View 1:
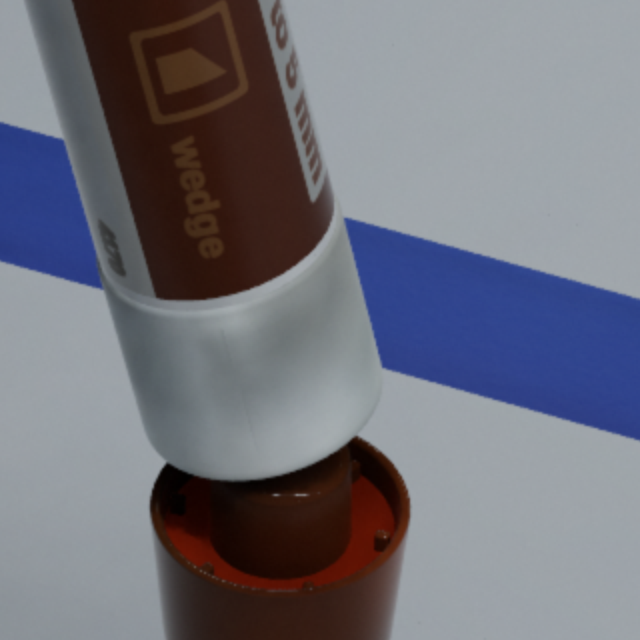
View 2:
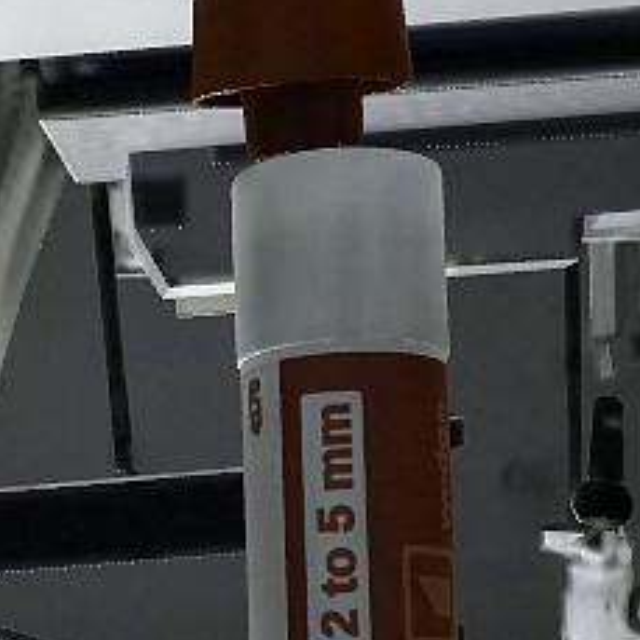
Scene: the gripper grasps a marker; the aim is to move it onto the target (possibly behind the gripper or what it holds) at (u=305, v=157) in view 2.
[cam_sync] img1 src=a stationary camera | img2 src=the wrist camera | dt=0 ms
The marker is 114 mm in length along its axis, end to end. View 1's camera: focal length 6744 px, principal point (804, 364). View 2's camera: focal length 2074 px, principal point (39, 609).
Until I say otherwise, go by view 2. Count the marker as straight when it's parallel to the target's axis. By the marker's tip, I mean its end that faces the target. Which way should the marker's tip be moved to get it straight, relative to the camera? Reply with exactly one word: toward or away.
toward
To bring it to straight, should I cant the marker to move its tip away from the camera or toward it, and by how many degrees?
Tip toward the camera, 13°
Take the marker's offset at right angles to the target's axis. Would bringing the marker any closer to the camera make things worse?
Yes
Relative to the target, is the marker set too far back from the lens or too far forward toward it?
Too far forward toward the lens, 2 mm.
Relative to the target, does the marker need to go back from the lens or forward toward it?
Back from the lens, 2 mm.
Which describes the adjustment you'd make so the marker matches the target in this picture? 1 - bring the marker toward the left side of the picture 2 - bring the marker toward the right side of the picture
1
